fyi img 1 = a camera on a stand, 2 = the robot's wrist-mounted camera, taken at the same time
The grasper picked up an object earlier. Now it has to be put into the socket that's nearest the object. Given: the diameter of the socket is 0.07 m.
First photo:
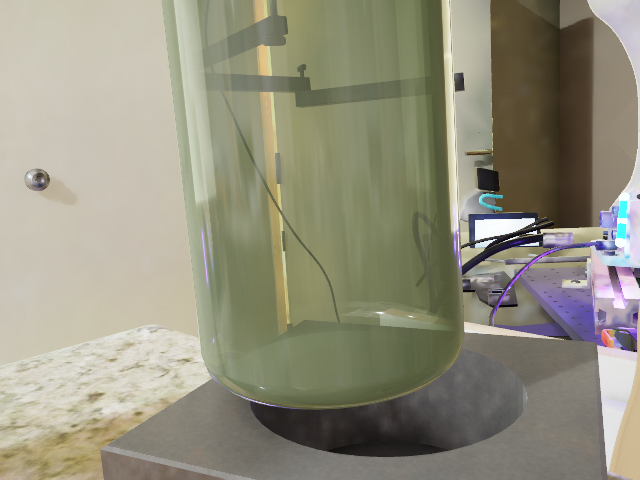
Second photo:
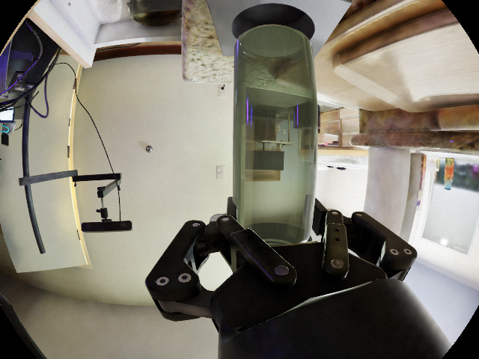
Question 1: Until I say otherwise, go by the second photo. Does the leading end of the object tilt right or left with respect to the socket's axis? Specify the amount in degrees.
0°
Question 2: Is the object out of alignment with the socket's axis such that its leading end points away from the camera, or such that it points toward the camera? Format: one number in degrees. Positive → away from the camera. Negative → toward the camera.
-1
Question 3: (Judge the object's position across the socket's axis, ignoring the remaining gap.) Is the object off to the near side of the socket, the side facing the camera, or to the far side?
far
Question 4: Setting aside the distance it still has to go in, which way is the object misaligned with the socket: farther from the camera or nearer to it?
Farther
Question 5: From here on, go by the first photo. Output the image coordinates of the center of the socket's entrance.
(384, 384)
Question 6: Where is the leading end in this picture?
(334, 361)
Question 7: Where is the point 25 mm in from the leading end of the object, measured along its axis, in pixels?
(326, 271)
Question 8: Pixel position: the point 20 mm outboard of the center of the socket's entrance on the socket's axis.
(380, 310)
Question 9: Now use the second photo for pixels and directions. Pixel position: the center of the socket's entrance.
(273, 30)
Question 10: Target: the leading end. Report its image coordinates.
(273, 43)
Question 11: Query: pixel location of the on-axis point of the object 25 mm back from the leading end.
(274, 66)
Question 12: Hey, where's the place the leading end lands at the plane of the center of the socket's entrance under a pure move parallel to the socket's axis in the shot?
(272, 39)
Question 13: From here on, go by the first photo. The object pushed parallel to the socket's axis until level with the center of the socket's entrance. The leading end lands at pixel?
(335, 379)
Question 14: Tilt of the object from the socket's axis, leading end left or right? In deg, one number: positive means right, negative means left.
1
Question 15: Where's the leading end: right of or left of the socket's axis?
left
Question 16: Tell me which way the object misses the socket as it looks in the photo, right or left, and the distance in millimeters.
Left, 12.9 millimeters
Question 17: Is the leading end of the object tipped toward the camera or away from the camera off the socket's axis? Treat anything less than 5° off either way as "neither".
neither
